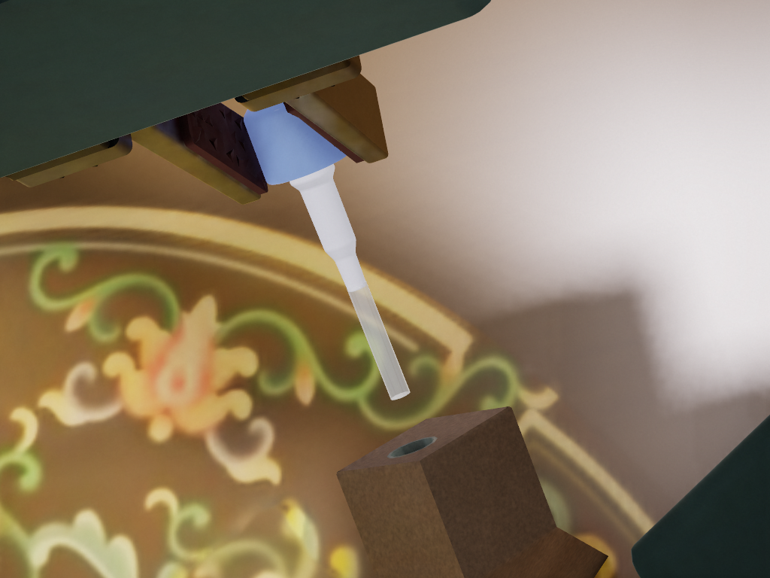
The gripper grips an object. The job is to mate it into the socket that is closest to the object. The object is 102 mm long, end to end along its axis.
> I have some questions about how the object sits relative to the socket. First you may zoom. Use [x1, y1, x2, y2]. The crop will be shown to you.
[270, 210, 530, 470]
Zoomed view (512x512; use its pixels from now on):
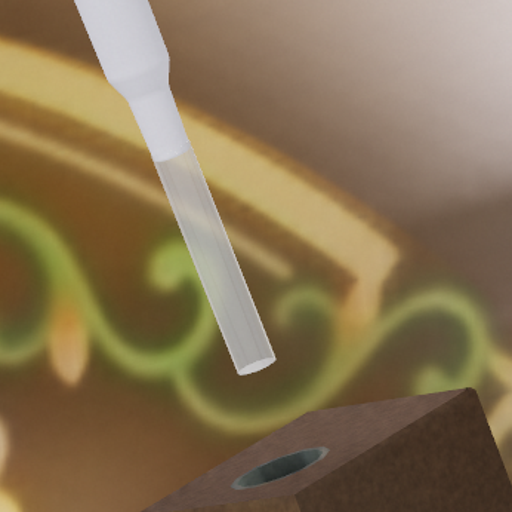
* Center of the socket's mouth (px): x=280, y=468
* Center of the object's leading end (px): x=256, y=366
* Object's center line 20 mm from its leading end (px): x=194, y=210
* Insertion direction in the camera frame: [0.35, 0.92, 0.15]
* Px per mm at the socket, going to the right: 8.4
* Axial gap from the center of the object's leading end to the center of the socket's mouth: 14.1 mm
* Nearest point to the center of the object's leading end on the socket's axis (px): x=237, y=358

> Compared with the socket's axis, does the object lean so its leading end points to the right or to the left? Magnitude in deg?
Right, 0.7°

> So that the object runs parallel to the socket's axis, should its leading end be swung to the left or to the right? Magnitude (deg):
Left, 0.7°

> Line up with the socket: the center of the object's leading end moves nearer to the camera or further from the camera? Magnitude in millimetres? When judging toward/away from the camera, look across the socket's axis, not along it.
Further, 9.1 mm

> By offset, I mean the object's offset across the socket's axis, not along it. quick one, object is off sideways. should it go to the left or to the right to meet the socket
to the left
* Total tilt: 2.6°
